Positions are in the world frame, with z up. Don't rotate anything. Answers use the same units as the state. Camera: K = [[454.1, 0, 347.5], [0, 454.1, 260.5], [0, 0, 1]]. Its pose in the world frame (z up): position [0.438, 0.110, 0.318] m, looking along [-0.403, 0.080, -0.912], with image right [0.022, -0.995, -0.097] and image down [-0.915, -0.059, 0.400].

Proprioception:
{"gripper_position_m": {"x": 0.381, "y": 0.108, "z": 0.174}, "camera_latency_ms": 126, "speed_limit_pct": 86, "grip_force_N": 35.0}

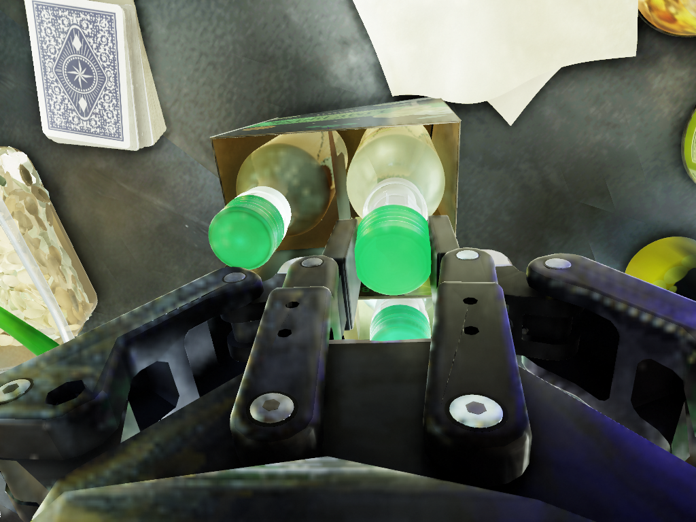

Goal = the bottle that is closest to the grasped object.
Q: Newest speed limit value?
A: 86%
